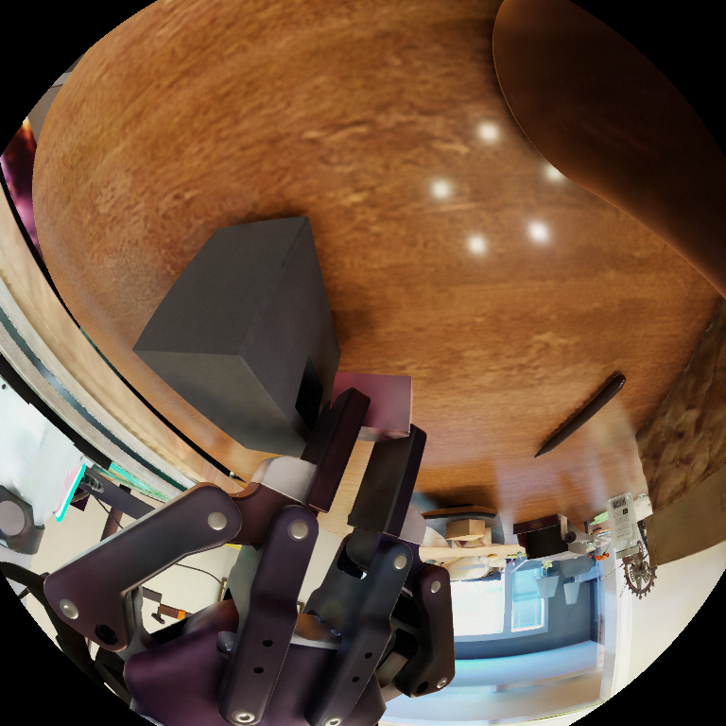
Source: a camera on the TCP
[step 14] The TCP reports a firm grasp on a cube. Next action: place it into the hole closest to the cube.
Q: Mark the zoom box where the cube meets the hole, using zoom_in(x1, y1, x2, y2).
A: zoom_in(220, 280, 410, 470)
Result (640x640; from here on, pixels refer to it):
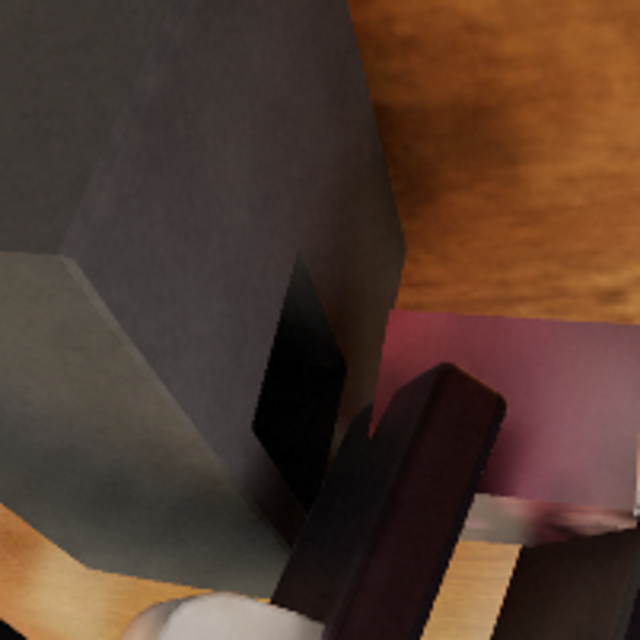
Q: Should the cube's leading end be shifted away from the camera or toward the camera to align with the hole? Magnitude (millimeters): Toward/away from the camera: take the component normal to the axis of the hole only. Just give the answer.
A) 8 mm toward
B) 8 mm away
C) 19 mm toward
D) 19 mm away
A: A
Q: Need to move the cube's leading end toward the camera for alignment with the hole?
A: yes
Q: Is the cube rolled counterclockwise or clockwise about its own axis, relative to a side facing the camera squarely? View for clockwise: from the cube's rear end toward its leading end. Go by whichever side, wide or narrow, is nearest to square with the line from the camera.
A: clockwise
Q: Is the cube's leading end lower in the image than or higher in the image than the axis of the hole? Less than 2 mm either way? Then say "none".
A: lower
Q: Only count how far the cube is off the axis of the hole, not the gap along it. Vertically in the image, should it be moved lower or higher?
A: Higher
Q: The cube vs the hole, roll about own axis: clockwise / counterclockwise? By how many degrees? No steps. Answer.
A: 6° counterclockwise
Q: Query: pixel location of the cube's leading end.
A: [398, 431]
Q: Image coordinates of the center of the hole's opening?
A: [306, 394]
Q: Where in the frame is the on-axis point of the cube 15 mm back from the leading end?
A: [536, 440]
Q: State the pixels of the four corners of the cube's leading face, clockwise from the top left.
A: [389, 309], [427, 393], [407, 535], [361, 479]
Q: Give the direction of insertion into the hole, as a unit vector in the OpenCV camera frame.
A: [-0.99, -0.05, 0.14]
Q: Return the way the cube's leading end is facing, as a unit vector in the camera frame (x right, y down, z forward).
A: [-0.99, -0.04, 0.16]
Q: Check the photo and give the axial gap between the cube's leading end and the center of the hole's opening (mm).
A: 8
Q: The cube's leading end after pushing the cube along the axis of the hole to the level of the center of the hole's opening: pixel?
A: [325, 424]
